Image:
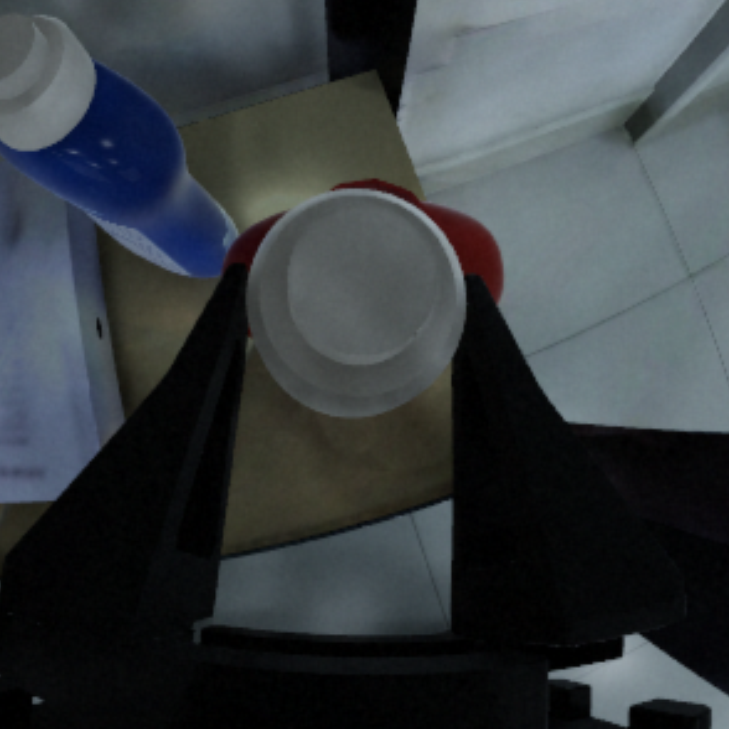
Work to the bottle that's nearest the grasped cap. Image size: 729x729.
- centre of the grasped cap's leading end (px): (352, 313)
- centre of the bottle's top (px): (368, 248)
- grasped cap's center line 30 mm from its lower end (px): (360, 282)

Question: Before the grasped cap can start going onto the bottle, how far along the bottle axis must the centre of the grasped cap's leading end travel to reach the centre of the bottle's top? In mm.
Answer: Unclear when looking along the axis: probably 17 to 34 mm. A look from the side would settle it.
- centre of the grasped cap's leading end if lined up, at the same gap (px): (373, 225)
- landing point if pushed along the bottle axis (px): (350, 324)

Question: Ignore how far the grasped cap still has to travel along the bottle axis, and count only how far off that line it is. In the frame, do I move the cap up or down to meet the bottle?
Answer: up

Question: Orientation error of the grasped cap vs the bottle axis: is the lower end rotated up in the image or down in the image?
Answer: down

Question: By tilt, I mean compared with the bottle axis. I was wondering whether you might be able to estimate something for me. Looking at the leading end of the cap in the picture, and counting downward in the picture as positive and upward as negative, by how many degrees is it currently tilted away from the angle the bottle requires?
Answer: +4°
